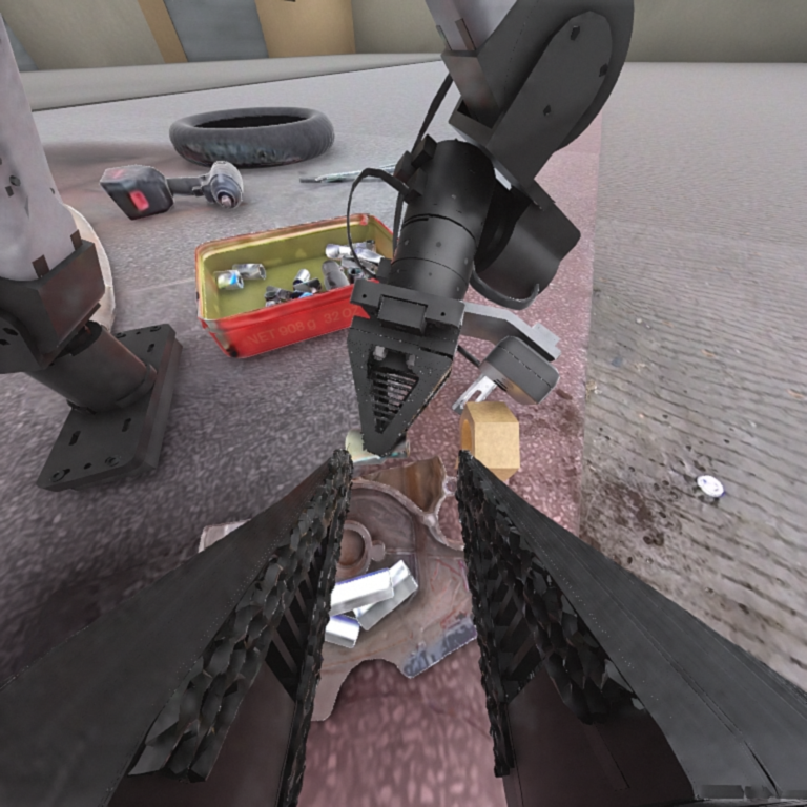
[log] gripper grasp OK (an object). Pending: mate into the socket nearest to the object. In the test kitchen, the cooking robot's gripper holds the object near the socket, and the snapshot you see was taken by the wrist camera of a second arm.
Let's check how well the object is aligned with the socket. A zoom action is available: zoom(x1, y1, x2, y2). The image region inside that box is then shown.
zoom(300, 360, 480, 540)
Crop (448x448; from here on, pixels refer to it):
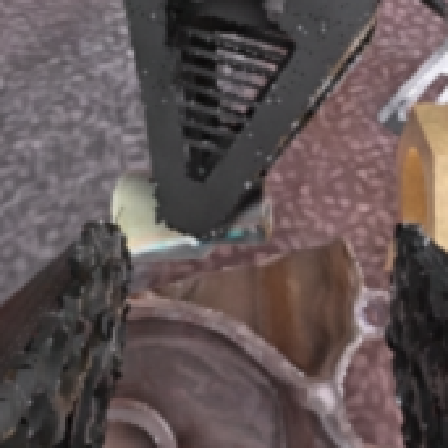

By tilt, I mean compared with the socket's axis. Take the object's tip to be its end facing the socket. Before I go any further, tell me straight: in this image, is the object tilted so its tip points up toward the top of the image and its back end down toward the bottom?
Yes

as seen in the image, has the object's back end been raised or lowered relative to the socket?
it's been lowered.

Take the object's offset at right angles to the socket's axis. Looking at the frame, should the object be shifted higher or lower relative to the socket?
Higher

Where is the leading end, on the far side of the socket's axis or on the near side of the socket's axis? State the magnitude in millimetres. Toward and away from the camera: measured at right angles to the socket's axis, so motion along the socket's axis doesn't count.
Hard to tell from this view: somewhere between 10.0 mm to the near side and 5.0 mm to the far side. I'd look again from closer, or from another side.

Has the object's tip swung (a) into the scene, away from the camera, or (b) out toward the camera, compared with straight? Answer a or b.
b

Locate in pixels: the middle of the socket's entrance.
(413, 201)

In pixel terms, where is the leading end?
(267, 210)

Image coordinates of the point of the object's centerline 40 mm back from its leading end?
(136, 214)

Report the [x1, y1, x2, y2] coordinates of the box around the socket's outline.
[402, 147, 426, 257]

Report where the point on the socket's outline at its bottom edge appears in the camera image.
(415, 257)

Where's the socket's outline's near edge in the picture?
(426, 201)

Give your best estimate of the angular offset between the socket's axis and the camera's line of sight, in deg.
77 degrees

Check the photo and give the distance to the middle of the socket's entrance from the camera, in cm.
20.1 cm

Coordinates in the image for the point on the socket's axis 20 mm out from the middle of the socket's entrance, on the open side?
(344, 201)

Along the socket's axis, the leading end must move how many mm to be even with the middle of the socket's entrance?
42.5 mm

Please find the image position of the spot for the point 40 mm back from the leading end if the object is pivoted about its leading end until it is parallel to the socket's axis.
(130, 210)

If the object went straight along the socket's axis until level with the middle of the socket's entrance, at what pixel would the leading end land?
(413, 209)
